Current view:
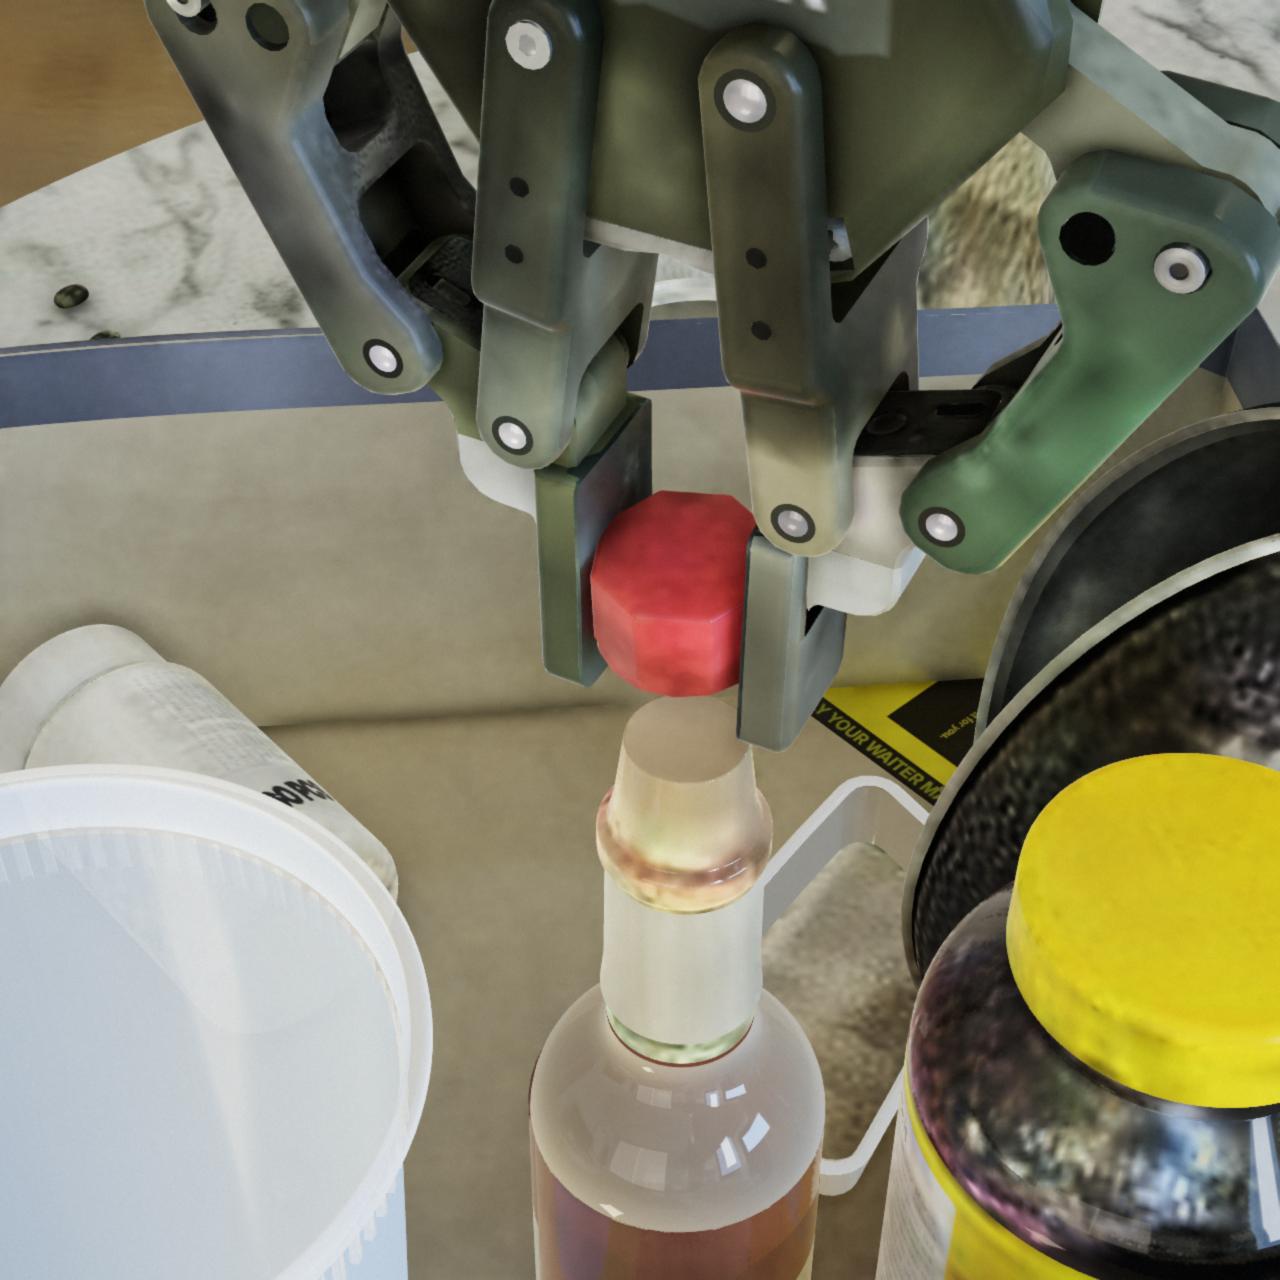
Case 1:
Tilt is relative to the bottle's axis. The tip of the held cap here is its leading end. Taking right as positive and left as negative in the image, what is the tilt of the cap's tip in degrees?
2°
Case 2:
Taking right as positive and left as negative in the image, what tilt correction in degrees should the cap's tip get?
-2°
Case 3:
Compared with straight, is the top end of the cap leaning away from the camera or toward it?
Toward
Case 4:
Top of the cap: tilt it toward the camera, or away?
Away
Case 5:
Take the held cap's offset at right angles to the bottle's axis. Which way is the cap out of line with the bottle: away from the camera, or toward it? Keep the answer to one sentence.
It is out of line toward the camera.
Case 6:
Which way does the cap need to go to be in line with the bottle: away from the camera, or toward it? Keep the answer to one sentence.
It needs to go away from the camera.
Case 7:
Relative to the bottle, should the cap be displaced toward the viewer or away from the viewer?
Away from the viewer
